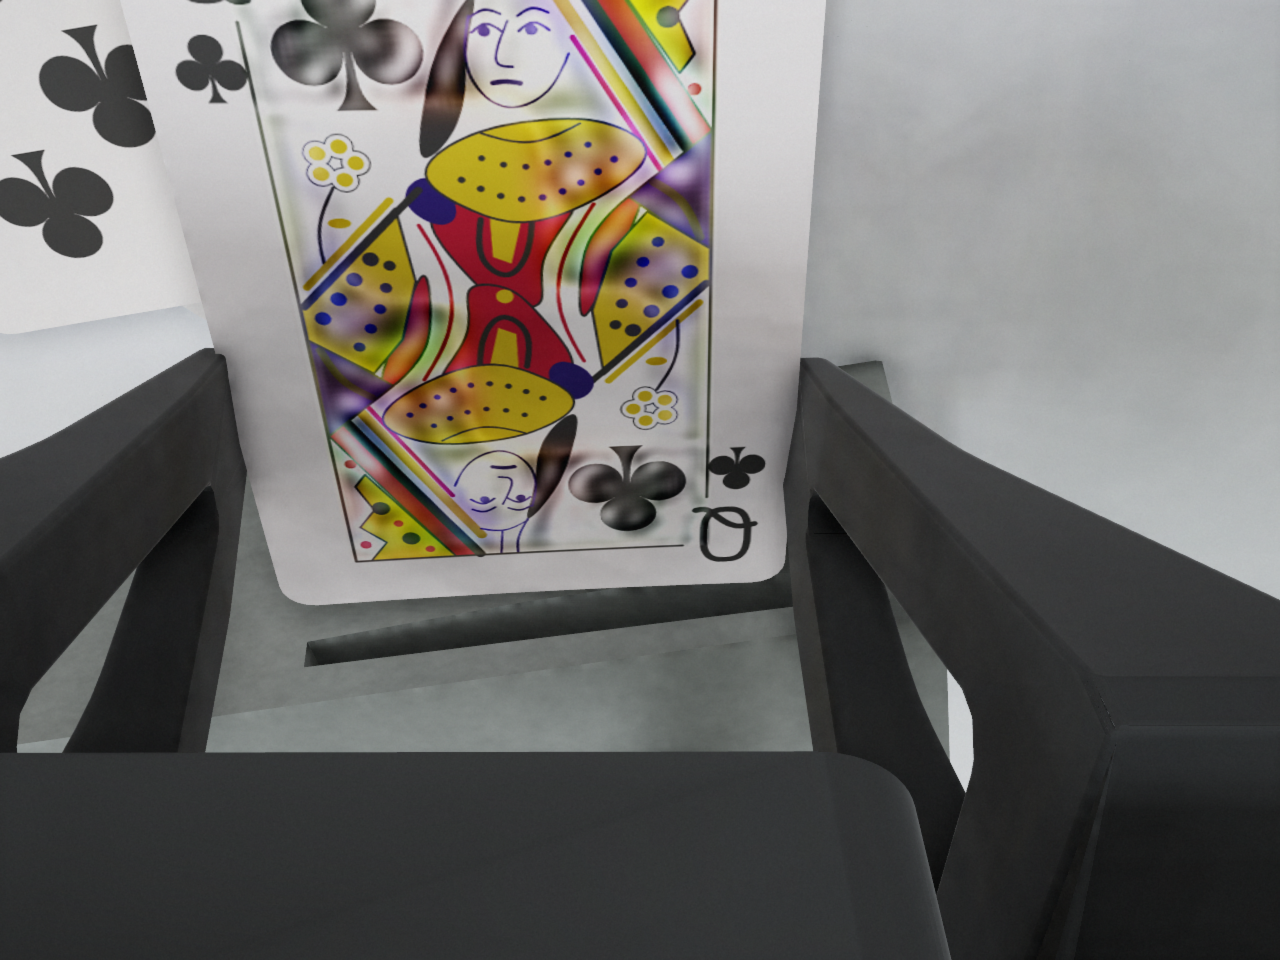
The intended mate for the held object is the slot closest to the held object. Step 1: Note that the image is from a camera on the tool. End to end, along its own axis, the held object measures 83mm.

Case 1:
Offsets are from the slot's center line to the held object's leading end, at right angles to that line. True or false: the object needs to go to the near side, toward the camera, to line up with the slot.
False

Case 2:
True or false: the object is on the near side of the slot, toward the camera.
True

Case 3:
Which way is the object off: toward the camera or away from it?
Toward the camera, 5.2 mm.

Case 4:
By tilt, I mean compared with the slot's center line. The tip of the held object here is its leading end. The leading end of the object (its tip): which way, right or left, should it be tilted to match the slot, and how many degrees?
Right, 8°

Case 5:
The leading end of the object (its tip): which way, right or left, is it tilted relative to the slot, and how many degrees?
Left, 8°
